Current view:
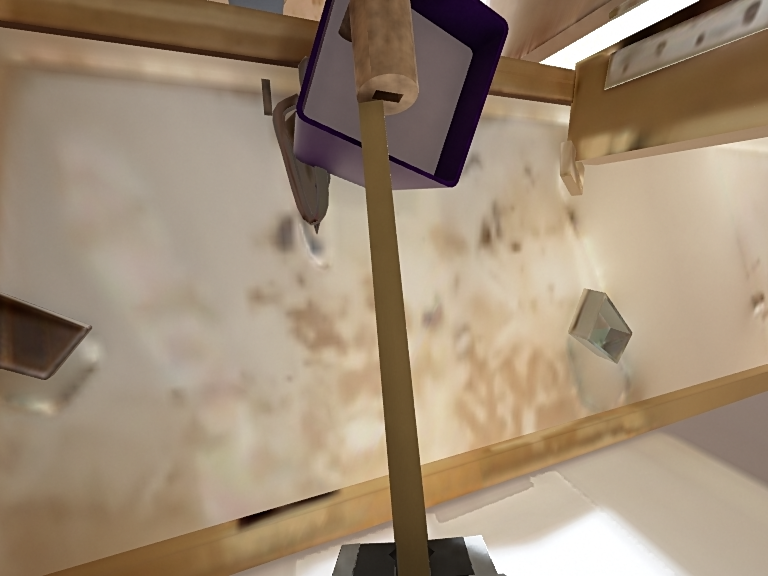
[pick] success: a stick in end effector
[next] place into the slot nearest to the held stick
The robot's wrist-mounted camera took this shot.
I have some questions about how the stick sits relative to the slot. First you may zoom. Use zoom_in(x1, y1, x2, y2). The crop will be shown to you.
zoom_in(300, 70, 420, 190)
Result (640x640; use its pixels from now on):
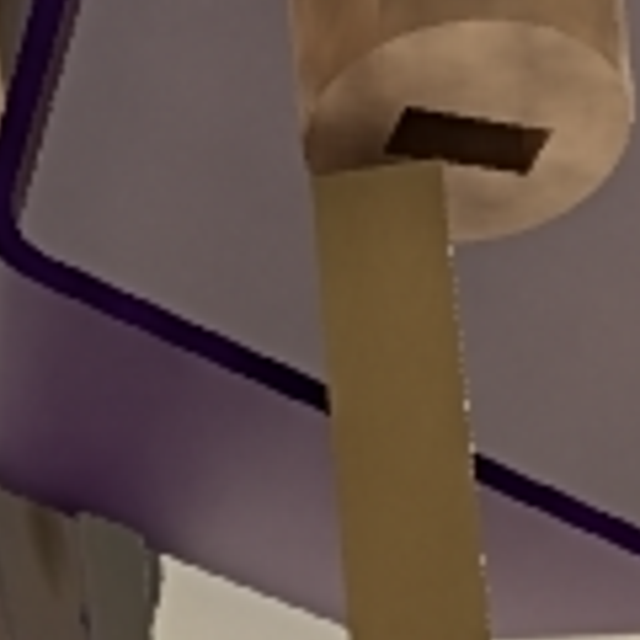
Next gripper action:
Swing the stick's rear end 9° further from the camera, pivoting on its leading end. Turn it 24° clockwise, as seen from its rear end. Shift the stick 6 mm to the right. Then slide it straight in.
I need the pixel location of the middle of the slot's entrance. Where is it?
(468, 141)
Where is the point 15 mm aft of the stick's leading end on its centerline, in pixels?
(396, 372)
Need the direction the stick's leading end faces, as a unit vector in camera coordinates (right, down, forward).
[-0.09, -0.97, 0.23]
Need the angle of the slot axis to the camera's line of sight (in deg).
55
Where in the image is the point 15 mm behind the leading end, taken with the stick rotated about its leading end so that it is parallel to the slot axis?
(396, 393)
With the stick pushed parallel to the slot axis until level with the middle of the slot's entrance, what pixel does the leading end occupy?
(375, 151)
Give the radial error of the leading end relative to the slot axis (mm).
6
